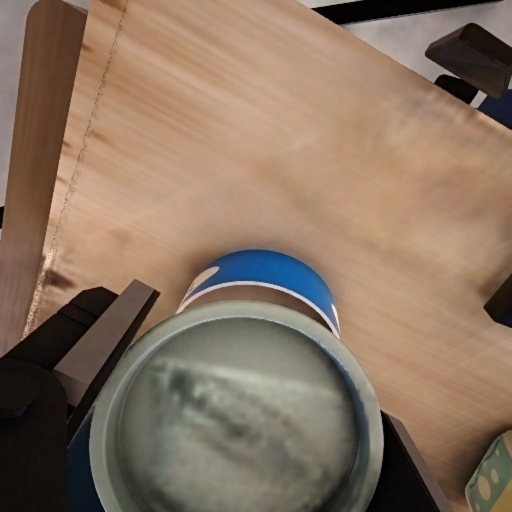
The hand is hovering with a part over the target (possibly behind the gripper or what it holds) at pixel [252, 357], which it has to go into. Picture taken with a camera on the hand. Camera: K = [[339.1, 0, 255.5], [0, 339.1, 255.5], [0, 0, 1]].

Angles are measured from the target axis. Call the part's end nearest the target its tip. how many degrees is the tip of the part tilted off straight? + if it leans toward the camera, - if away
-25°

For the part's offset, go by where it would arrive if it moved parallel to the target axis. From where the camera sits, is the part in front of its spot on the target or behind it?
in front

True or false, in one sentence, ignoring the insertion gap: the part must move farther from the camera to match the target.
True, it must move farther from the camera.

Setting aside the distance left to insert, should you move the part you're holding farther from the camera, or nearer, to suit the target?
Farther

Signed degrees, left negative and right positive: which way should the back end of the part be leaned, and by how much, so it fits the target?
-6°

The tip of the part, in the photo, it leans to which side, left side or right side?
left

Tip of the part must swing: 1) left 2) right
2
